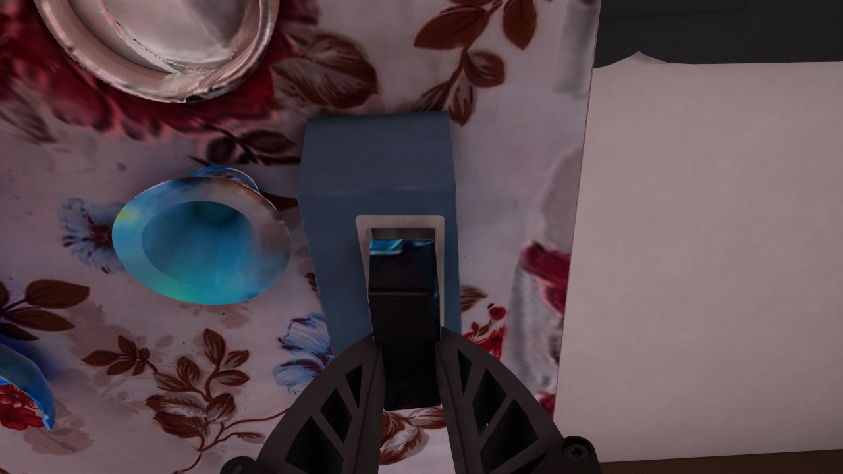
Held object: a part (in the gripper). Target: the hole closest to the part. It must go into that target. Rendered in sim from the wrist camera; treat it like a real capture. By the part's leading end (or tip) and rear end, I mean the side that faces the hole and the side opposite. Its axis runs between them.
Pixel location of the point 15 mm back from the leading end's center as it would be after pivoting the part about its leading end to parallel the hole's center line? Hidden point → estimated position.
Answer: [409, 333]

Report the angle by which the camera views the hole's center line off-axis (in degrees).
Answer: 45.6 deg

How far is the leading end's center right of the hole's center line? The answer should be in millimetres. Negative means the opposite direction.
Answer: +0.3

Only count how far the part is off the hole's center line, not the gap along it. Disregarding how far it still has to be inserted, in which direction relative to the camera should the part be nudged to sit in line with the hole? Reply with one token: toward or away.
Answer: away

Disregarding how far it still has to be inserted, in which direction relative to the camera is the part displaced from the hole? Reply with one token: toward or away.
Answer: toward

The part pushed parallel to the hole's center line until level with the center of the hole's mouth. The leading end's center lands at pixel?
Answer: [407, 276]

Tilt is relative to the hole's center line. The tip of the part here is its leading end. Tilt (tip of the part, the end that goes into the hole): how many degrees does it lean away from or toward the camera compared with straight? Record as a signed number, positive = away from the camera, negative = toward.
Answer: 8.1°

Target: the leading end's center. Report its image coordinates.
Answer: [408, 295]

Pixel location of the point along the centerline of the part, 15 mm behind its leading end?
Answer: [409, 328]

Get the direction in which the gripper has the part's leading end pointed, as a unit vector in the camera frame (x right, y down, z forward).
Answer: [-0.03, -0.56, 0.83]

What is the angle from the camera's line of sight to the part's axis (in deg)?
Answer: 38.6 deg

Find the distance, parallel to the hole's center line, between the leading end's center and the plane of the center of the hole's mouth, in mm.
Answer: 7.6 mm

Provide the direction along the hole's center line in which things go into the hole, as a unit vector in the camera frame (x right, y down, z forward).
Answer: [-0.03, -0.67, 0.74]

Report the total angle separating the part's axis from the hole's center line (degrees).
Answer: 8.1 deg
